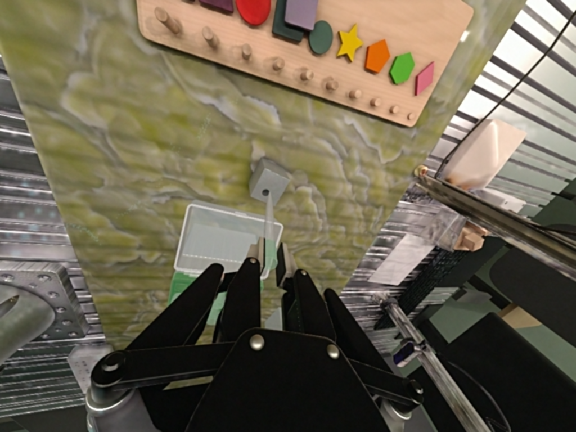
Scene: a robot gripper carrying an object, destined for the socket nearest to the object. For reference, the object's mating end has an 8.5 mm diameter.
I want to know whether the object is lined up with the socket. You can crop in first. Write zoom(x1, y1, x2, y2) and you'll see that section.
zoom(230, 150, 330, 250)
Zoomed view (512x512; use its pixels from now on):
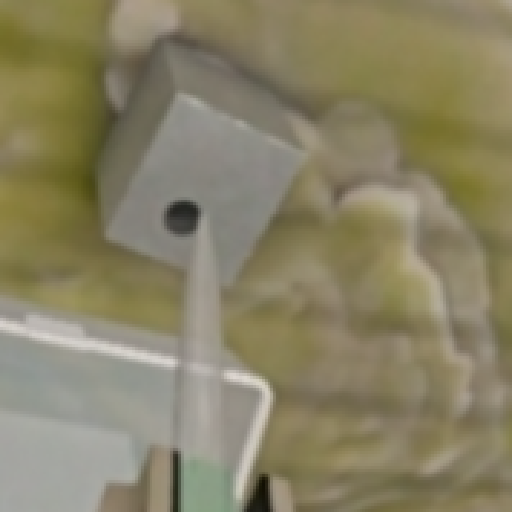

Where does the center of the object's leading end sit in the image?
x=203, y=215

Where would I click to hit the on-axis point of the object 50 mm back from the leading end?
x=202, y=293

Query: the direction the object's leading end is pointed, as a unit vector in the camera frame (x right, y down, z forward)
[-0.08, -0.50, 0.86]

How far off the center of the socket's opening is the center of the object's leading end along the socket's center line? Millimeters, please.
1.3 mm

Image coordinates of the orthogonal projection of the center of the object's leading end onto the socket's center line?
x=183, y=220

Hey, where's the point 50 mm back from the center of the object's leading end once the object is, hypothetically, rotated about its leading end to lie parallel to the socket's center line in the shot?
x=229, y=301

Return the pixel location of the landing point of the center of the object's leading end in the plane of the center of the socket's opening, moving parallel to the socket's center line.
x=203, y=213

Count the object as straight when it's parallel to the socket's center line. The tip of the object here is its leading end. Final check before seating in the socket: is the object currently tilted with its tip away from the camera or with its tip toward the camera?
It is tilted with its tip 5° away from the camera.

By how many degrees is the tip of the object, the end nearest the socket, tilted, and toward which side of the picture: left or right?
7° to the right

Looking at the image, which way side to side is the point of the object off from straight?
Right
